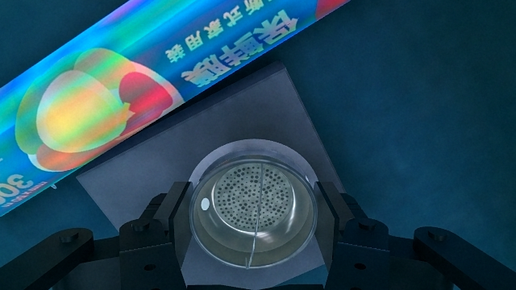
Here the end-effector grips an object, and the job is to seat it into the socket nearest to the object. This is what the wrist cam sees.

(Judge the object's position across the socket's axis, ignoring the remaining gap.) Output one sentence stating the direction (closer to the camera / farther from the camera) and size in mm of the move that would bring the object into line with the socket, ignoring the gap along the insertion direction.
Move it 12.6 mm farther from the camera.
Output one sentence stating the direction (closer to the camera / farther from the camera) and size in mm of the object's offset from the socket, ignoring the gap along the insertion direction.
The object is 12.6 mm closer to the camera.
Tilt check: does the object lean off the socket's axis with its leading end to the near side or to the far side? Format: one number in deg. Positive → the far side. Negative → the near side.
-1
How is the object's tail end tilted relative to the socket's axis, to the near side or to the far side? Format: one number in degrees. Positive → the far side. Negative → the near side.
1
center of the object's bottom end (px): (253, 198)
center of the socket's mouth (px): (253, 202)
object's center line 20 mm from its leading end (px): (253, 225)
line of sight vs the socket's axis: 30 degrees
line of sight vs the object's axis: 30 degrees
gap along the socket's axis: 18.4 mm
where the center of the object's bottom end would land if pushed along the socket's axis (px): (252, 179)
